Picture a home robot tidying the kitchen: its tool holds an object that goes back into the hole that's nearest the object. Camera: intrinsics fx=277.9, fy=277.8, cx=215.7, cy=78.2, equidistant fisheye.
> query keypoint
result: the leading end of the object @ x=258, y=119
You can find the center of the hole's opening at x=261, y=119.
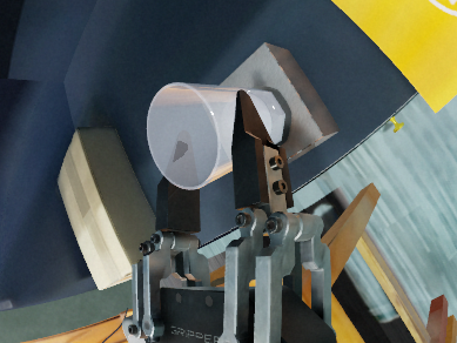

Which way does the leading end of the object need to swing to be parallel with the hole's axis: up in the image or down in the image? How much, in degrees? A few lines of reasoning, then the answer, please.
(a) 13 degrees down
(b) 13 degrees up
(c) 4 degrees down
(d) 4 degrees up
Leading end at x=258, y=119
50 mm back along its center line: x=206, y=131
If it were straight, that would be at x=205, y=124
The difference has a component of 7.1 px down in the image
At about 1.93 px/mm, that's 7.1 / 1.93 = 3.7 mm
Its rear end leans asin(3.7 / 50) = 4° that way, so its leading end points up in the image
So: c
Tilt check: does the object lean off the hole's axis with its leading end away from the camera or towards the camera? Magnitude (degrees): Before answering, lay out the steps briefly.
If it were straight, the object would be seen about 33° from end-on
It's seen about 33° from end-on
Its rear end leans 33 - 33 = 0°
So: 0 degrees
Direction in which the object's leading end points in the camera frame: [0.65, -0.01, 0.76]
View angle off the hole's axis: 33 degrees
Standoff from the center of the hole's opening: 3.5 mm
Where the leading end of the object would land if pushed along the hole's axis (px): x=261, y=119
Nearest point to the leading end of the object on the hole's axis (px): x=258, y=119
